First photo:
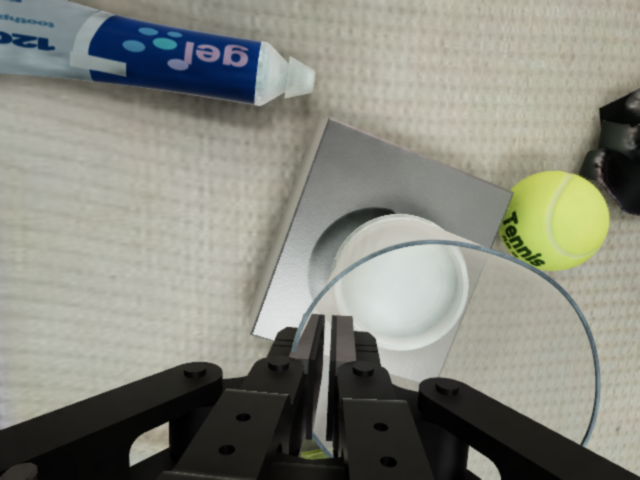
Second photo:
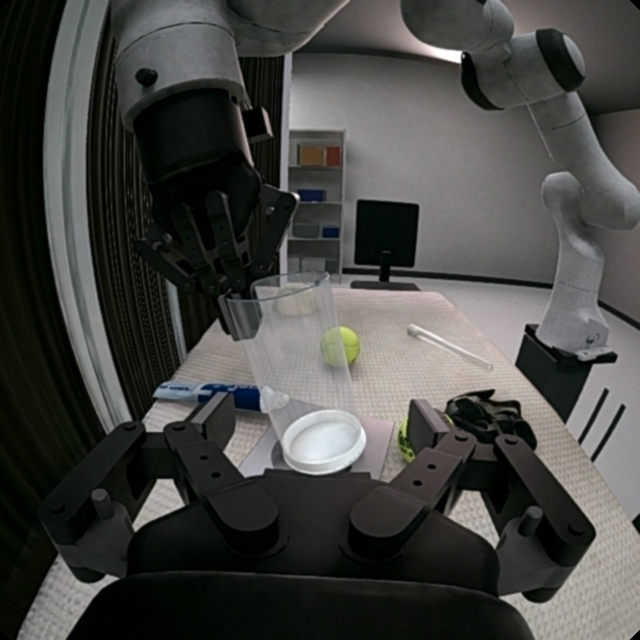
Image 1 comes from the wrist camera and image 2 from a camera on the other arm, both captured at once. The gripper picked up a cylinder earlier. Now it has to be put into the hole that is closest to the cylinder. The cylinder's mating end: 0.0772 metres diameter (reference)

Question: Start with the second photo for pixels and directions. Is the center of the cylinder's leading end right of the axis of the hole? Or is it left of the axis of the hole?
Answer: Right

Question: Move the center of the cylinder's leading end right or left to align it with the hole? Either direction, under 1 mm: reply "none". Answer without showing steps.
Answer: Left

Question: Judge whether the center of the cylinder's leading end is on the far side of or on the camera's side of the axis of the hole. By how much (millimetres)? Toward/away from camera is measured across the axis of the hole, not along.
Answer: Camera's side, 1.2 mm

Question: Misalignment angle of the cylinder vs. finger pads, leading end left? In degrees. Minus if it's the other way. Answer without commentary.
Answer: -1

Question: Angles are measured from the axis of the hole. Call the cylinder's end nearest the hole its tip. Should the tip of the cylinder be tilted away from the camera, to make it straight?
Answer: Yes

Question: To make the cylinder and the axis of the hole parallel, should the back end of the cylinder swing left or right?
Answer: Right

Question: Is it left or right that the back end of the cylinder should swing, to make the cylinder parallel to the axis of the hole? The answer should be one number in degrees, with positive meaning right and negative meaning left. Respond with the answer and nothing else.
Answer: 14
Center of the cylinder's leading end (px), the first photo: [398, 281]
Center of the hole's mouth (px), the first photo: [372, 273]
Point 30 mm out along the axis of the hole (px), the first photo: [388, 285]
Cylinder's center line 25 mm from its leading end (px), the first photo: [402, 290]
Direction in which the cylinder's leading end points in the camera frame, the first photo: [0.07, -0.11, 0.99]
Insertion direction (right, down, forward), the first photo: [-0.18, -0.16, 0.97]
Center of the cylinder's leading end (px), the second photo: [324, 444]
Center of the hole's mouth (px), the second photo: [312, 454]
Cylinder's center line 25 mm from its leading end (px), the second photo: [318, 424]
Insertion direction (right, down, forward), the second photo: [-0.02, 0.92, 0.38]
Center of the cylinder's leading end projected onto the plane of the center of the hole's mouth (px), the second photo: [323, 456]
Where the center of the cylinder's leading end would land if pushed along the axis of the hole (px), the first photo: [389, 274]

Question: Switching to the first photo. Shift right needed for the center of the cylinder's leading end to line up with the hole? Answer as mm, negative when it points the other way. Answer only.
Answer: -10.5
